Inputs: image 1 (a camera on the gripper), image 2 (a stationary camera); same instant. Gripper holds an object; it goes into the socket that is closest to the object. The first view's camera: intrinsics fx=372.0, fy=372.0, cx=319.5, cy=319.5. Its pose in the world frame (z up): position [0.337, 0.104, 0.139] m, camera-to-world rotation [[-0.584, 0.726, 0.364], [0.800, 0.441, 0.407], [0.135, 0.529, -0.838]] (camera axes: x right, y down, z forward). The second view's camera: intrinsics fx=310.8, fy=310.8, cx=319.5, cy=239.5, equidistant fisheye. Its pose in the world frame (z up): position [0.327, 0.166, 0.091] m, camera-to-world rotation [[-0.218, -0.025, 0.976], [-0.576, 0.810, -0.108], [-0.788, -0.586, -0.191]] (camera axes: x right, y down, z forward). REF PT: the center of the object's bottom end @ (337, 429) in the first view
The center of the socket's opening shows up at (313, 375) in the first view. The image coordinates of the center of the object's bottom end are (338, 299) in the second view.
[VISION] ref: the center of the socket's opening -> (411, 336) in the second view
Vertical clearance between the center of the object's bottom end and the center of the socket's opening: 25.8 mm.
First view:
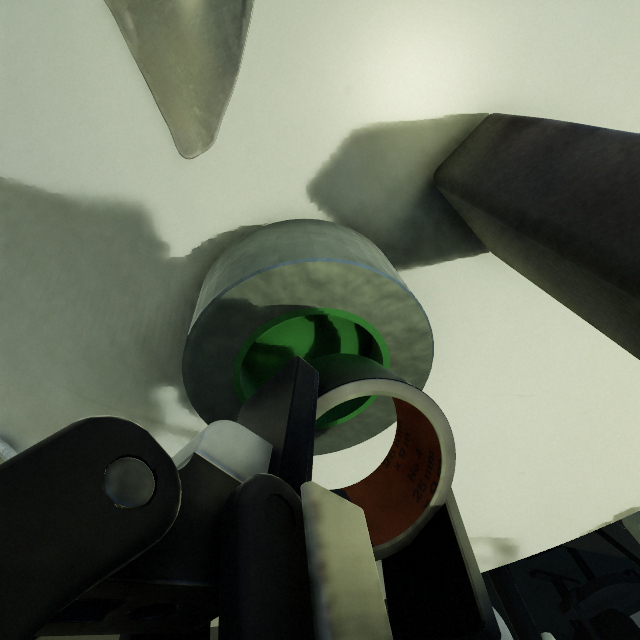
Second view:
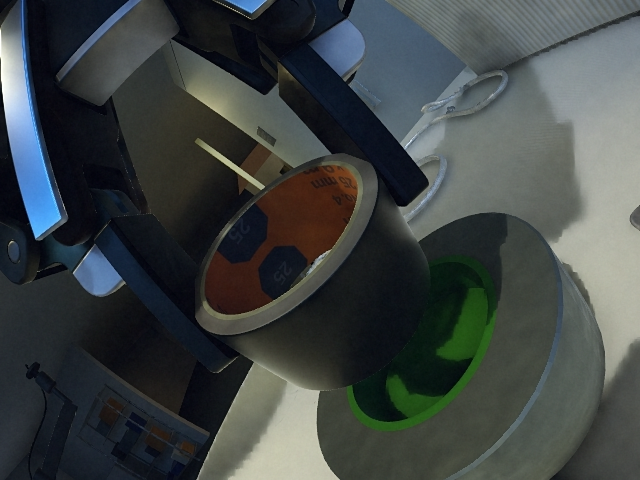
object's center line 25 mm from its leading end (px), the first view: (367, 474)
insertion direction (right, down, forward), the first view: [-0.13, -0.53, 0.84]
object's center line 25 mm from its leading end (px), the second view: (272, 231)
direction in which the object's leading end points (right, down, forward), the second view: [0.55, 0.64, 0.54]
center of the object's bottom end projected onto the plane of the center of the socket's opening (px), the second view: (411, 348)
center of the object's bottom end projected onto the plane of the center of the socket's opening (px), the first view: (324, 372)

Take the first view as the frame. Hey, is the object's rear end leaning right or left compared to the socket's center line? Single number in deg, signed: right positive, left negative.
+10

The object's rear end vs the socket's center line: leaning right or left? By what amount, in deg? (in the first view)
right, 10°

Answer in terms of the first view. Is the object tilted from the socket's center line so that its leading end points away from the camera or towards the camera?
away
